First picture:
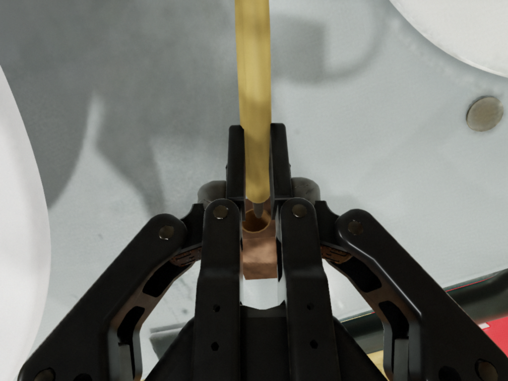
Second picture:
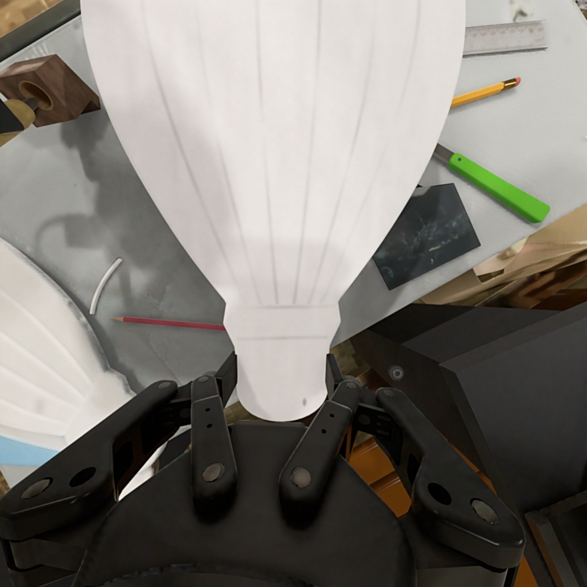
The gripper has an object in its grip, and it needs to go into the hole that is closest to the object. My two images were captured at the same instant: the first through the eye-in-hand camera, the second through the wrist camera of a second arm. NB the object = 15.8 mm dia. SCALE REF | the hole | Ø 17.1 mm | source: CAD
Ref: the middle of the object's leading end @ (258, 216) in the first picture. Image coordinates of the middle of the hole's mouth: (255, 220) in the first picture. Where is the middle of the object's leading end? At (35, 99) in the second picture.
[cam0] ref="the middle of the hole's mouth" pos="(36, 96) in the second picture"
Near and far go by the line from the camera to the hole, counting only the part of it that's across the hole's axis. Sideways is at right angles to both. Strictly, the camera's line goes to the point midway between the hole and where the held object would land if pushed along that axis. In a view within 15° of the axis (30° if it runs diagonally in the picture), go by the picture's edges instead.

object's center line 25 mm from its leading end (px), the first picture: (257, 186)
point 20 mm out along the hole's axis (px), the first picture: (249, 197)
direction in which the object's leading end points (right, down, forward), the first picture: [0.03, 0.70, 0.71]
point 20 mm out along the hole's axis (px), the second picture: (26, 105)
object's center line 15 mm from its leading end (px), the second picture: (26, 107)
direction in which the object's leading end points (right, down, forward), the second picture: [-0.07, -0.88, 0.47]
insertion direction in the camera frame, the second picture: [-0.21, -0.86, 0.47]
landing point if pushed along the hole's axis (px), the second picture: (36, 99)
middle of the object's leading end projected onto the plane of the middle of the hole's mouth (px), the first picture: (259, 217)
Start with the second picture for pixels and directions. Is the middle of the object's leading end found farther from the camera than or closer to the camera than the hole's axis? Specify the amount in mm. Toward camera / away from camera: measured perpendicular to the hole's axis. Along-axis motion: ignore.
3 mm farther
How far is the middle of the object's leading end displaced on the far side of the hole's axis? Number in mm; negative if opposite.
+3
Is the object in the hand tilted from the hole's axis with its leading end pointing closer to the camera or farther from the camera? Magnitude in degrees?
8 degrees closer
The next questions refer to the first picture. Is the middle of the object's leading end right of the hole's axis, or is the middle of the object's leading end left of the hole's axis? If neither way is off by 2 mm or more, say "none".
right
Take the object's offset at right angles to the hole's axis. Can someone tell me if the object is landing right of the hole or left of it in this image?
It's landing right of it.
